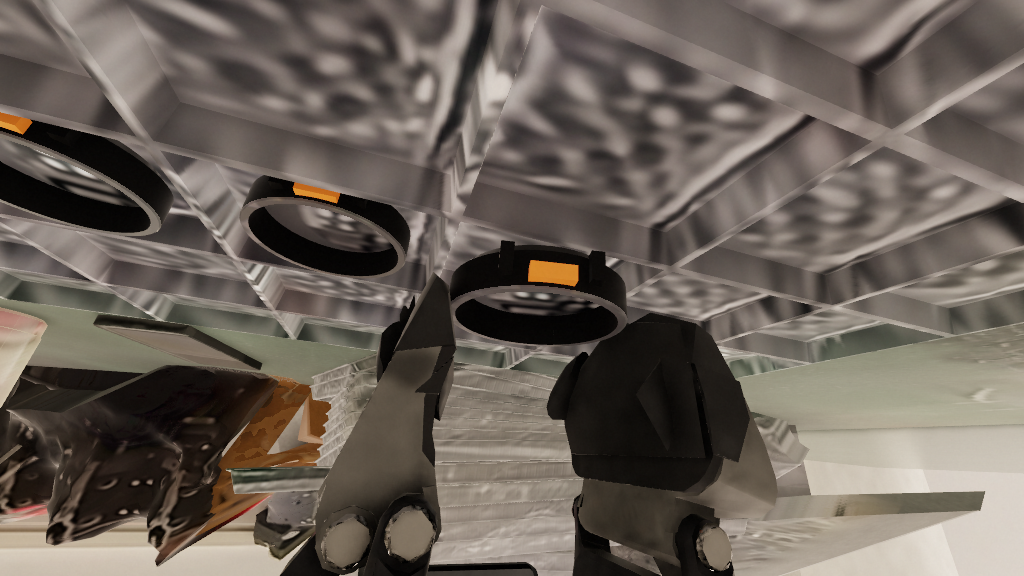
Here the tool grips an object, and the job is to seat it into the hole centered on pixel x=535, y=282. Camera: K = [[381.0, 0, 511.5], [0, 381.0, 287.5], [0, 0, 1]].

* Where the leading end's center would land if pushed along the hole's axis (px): x=539, y=241
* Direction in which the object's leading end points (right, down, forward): [0.07, -0.91, 0.40]
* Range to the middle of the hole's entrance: 13.7 cm
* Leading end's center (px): x=537, y=282
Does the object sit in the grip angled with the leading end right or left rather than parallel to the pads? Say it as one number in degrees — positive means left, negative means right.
0
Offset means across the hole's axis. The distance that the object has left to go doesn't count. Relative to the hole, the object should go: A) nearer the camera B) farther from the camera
B
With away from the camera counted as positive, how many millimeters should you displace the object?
28.0 mm
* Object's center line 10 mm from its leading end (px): x=535, y=316
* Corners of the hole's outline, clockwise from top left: x=460, y=220, x=664, y=269, x=582, y=320, x=433, y=293
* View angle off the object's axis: 65°
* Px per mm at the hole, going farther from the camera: 1.2
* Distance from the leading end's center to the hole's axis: 28.0 mm
